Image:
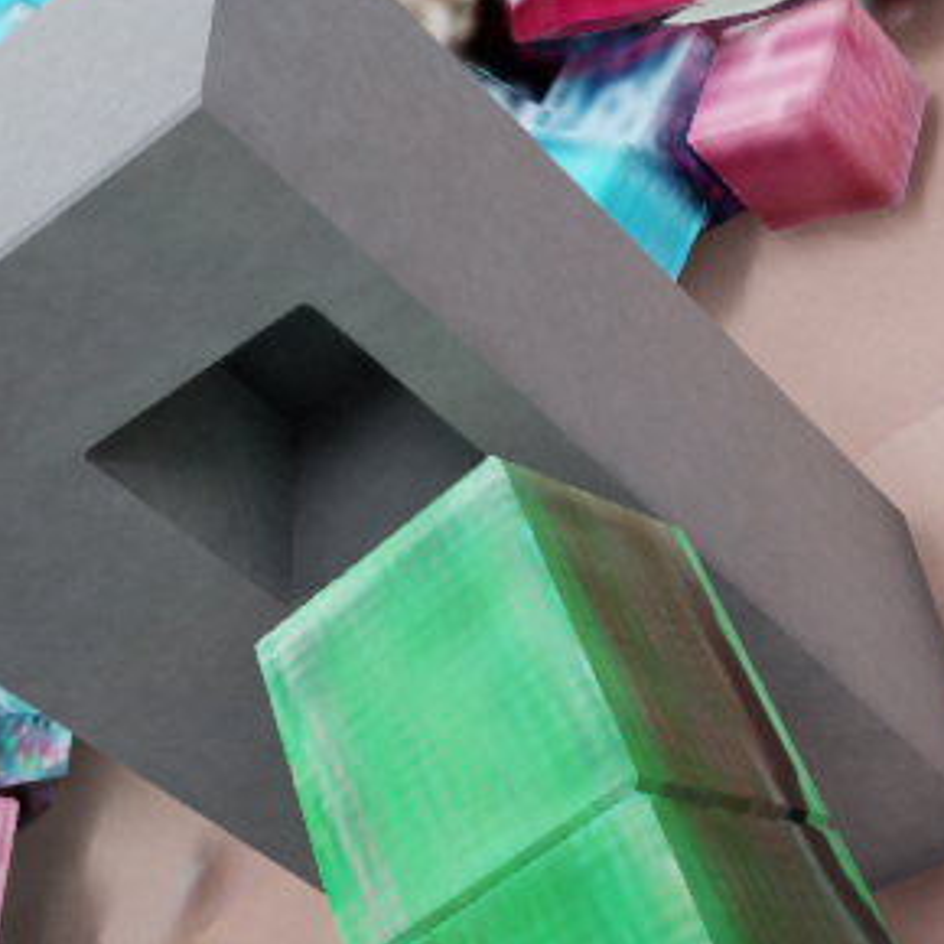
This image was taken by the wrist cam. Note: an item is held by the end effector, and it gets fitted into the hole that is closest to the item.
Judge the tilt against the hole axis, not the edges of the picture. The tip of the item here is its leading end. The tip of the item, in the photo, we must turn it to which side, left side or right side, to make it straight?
right

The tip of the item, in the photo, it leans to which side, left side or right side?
left

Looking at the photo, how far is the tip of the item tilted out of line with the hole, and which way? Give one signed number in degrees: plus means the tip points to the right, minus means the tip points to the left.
-17°

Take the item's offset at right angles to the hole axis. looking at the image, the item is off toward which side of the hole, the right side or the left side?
the right side

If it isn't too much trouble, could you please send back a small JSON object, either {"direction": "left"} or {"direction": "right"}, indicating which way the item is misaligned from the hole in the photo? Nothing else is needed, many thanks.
{"direction": "right"}

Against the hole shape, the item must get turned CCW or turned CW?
CW

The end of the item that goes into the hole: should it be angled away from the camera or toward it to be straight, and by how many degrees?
Away from the camera, 11°

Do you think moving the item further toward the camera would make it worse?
Yes

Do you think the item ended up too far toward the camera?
Yes

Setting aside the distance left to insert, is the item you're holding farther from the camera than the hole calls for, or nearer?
Nearer
